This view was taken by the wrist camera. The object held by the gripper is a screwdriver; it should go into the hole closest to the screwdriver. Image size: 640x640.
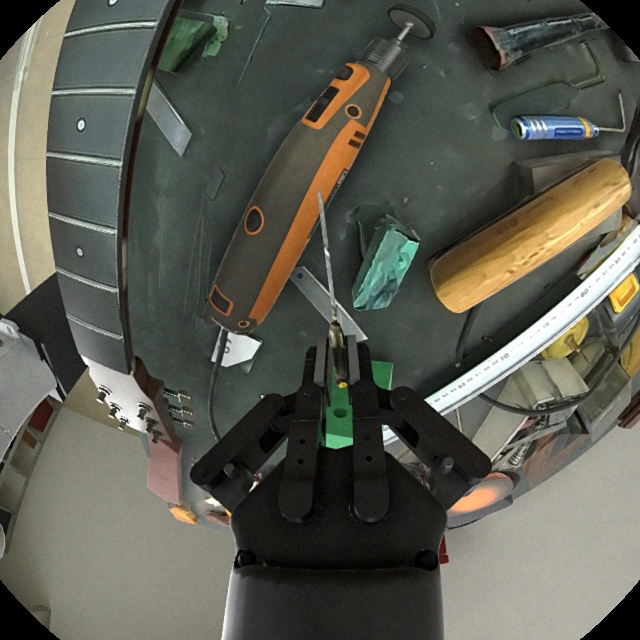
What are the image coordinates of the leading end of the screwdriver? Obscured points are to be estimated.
(342, 385)
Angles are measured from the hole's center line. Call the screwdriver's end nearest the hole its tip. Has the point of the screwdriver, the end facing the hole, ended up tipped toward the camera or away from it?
Toward the camera
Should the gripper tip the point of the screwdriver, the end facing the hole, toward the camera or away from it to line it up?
Away from it
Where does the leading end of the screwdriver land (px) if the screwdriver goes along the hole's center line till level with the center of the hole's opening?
(344, 412)
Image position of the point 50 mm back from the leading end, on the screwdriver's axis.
(335, 324)
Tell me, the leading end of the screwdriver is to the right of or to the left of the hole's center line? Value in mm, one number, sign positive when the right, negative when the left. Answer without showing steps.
3.5
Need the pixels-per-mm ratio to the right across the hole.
1.3
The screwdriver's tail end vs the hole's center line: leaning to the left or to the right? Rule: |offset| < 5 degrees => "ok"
ok
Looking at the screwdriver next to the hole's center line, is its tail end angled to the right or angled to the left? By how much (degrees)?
0 degrees
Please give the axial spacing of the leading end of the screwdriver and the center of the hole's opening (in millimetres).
32.3 mm
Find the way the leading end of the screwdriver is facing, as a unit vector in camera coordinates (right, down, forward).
[0.13, 0.83, 0.55]
